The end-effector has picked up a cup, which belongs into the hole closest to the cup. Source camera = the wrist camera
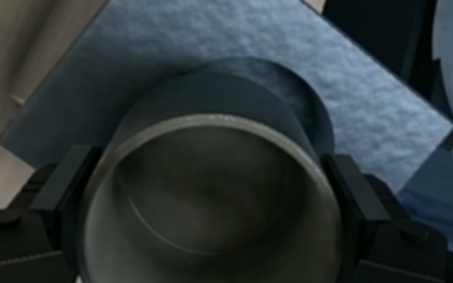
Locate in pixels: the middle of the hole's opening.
[238, 152]

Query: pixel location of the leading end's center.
[210, 169]

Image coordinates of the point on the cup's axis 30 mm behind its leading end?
[209, 223]

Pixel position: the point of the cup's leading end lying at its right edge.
[309, 149]

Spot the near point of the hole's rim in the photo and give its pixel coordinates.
[218, 58]

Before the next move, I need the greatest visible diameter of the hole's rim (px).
197 px

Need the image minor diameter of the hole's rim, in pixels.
186 px

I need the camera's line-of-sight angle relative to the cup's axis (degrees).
23°

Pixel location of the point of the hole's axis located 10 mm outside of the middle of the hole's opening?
[242, 165]

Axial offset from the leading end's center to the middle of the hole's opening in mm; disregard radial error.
13 mm

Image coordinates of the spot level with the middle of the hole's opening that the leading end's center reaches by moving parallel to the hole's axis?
[207, 151]

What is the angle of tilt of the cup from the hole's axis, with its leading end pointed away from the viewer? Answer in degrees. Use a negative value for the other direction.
1

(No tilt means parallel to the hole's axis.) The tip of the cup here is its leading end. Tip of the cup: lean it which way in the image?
Left

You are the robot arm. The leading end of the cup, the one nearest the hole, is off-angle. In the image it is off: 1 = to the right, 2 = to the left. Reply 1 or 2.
1

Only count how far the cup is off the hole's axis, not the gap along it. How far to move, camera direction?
2 mm away from the camera.

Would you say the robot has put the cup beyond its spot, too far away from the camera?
No

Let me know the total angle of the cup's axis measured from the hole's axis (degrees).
4°
